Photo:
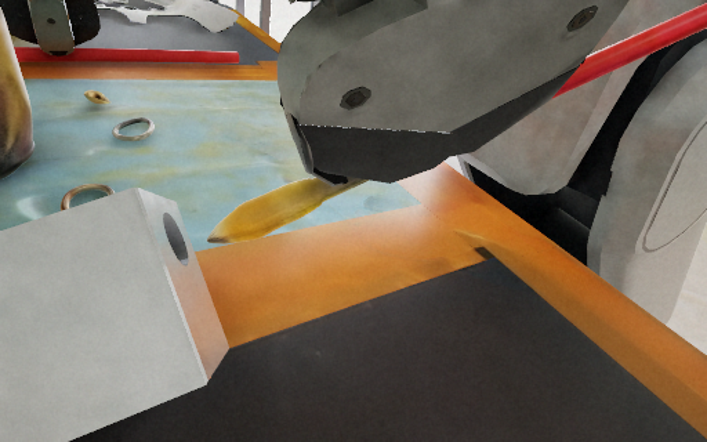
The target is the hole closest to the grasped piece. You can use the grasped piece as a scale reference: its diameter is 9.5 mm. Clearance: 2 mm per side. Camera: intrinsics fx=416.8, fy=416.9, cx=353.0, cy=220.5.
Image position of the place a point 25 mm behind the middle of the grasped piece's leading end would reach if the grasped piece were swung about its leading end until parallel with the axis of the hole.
[303, 206]
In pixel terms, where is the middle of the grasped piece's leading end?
[206, 241]
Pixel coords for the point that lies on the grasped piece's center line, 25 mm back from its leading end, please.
[300, 199]
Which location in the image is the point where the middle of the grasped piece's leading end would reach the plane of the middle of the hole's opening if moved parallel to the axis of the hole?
[182, 249]
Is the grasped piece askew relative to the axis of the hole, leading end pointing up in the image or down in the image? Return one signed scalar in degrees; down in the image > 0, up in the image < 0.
+5
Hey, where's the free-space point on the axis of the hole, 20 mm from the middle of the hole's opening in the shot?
[257, 210]
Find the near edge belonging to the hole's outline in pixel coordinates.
[168, 241]
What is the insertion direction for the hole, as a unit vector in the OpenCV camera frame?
[-0.93, 0.34, -0.15]
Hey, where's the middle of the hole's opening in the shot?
[176, 239]
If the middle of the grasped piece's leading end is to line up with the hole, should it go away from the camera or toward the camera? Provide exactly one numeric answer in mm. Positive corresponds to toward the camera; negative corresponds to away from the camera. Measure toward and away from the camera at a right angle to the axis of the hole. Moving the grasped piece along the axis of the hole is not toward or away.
+1.9
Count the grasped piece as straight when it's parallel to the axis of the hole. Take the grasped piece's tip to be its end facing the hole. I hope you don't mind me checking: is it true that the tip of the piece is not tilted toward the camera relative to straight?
Yes
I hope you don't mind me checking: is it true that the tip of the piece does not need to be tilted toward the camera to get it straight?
No
